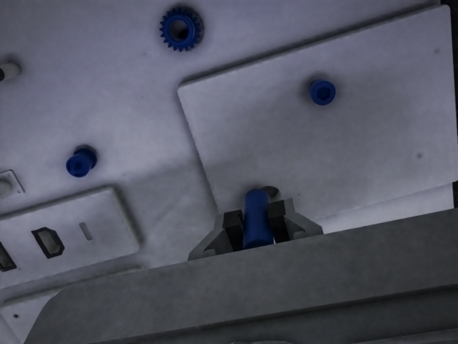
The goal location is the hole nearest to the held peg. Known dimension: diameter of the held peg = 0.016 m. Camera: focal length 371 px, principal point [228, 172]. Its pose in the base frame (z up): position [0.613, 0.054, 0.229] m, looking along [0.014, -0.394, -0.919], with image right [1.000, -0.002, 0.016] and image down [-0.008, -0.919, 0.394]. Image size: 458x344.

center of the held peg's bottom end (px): [256, 199]
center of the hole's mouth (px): [268, 198]
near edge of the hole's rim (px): [265, 186]
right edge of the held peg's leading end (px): [269, 197]
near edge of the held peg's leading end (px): [254, 188]
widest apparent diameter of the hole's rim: 27 px
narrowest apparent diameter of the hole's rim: 23 px
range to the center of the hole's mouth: 23.7 cm
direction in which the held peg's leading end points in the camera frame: [0.05, -0.48, 0.87]
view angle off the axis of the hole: 28°
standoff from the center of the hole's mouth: 5 mm
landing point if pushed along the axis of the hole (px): [256, 195]
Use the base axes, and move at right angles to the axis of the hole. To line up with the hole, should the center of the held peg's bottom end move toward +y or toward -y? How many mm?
2 mm -y
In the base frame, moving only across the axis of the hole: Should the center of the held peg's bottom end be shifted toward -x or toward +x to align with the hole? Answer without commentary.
+x
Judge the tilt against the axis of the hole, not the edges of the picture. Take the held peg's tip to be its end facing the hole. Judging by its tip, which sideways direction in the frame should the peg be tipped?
Left
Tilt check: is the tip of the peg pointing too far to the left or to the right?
right
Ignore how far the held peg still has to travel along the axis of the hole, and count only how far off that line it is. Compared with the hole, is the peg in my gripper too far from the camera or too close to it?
It's too close to the camera.
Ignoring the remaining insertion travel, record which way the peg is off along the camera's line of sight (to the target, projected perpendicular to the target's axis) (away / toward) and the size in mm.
Toward, 3 mm
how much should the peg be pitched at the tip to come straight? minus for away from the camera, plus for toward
-5°
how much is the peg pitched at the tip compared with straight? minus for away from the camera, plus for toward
+5°
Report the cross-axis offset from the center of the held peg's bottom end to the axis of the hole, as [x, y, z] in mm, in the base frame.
[7.8, -1.7, 0.0]
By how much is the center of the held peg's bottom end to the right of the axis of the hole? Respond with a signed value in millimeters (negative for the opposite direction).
-7
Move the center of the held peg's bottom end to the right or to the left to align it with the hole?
right
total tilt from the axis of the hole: 7°
